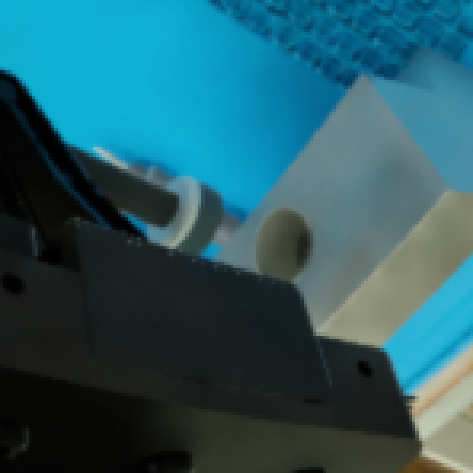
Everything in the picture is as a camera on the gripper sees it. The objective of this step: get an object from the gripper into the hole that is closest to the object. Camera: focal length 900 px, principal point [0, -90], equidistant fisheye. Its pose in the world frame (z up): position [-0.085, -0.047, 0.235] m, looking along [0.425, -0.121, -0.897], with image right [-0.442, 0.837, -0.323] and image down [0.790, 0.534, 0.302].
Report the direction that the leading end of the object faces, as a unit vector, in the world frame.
[0.04, 0.96, -0.26]
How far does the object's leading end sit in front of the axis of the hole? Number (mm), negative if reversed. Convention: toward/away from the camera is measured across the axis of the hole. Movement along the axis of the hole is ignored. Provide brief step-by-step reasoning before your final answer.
Leading end at [201, 225], hole at [281, 246]
Gap along the axis ≈ 29.3 mm
Pushed straight in, it lands at [295, 236]
Its miss has a component of 12.0 px toward the viewer
Scale that way ≈ 2.93 px/mm
Offset = 12.0 / 2.93 = 4.1 mm
Answer: 4.1
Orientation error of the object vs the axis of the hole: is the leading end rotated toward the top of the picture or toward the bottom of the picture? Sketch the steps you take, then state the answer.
Leading end at [201, 225]
20 mm back along its center line: [124, 191]
If it were straight, that would be at [126, 215]
The difference has a component of 23.3 px toward the top of the picture
At about 4.78 px/mm, that's 23.3 / 4.78 = 4.9 mm
Its tail end leans asin(4.9 / 20) = 14° that way, so its leading end points toward the bottom of the picture
Answer: down
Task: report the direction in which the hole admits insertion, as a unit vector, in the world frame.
[0.00, 0.85, -0.53]
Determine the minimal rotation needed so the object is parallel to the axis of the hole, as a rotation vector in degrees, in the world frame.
[-17, 1, 2]
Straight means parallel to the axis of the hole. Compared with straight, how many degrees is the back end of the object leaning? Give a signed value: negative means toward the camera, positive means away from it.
+10°
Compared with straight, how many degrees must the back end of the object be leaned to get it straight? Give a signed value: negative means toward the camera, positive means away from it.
-10°
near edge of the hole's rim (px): [309, 249]
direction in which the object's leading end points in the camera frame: [0.87, 0.47, 0.14]
